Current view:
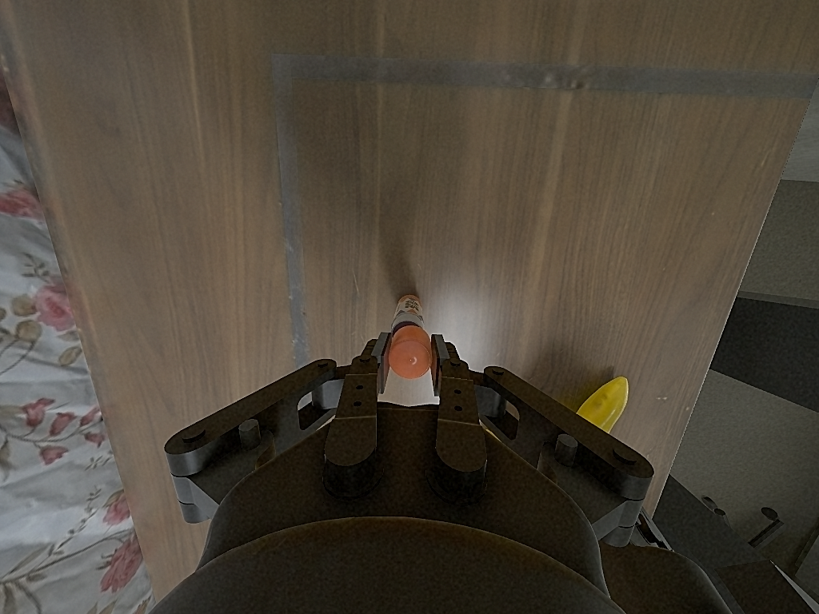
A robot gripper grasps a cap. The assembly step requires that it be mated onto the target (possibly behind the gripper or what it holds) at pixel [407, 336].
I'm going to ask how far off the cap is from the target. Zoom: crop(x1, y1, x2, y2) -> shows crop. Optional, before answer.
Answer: crop(370, 280, 470, 380)
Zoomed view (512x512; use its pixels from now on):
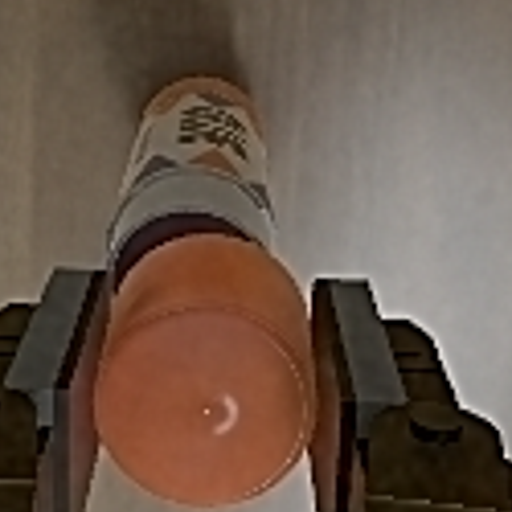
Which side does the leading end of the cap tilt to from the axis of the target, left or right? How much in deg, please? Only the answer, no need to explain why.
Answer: 1° right
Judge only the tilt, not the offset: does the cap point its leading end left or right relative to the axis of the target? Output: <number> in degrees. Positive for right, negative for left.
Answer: 1
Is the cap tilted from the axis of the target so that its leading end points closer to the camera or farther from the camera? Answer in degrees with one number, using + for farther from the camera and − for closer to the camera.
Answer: 0
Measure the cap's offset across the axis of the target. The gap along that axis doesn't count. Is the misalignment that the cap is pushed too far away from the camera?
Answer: Yes
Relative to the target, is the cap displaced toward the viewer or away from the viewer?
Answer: Away from the viewer
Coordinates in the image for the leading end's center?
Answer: (209, 329)
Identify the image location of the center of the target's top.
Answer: (189, 288)
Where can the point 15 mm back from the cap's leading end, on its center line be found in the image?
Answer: (206, 375)
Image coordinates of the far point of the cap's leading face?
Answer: (204, 421)
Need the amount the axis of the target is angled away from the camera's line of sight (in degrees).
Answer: 20
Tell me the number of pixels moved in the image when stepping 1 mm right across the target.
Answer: 7.0
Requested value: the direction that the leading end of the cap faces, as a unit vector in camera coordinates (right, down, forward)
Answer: [0.03, -0.23, 0.97]
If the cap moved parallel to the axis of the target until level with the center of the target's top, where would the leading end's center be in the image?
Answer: (210, 302)
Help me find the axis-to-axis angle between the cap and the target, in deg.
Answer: 1
